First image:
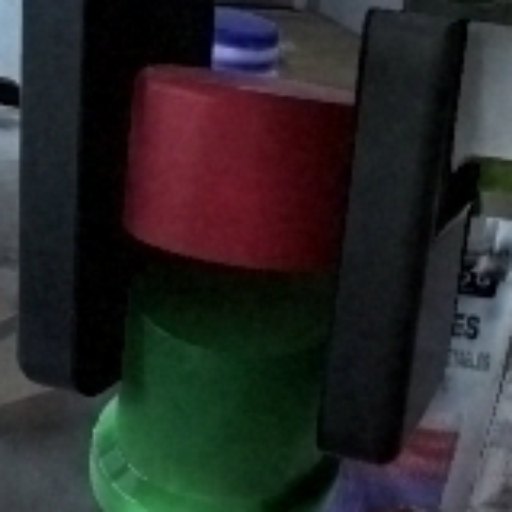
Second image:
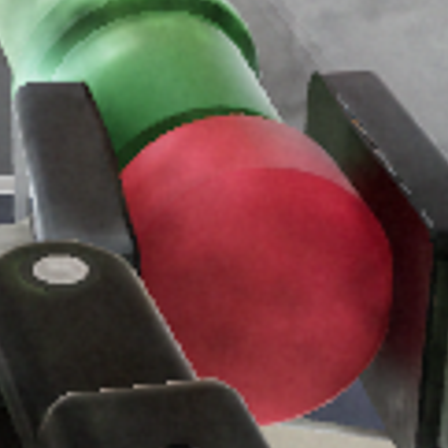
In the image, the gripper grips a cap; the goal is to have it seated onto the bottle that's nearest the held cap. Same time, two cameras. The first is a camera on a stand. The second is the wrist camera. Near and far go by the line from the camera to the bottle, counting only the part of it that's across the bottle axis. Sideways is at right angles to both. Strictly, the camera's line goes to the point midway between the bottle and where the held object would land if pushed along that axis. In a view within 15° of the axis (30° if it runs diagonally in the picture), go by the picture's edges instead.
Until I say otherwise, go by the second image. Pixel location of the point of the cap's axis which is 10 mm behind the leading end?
(251, 286)
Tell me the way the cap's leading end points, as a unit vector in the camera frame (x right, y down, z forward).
[-0.07, -0.28, 0.96]
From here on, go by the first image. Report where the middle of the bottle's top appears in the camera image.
(246, 289)
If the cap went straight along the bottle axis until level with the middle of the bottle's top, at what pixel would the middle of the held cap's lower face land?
(250, 289)
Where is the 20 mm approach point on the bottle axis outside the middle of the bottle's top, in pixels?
(276, 95)
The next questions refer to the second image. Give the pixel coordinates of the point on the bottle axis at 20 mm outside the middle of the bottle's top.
(274, 339)
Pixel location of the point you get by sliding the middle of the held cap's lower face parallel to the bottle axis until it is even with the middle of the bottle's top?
(202, 198)
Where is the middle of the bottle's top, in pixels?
(198, 201)
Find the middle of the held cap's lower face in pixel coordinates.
(224, 237)
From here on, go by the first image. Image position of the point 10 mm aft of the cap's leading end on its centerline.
(273, 129)
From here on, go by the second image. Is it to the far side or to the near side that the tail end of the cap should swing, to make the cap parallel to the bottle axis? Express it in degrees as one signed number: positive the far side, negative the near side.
14
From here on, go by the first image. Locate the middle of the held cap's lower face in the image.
(259, 234)
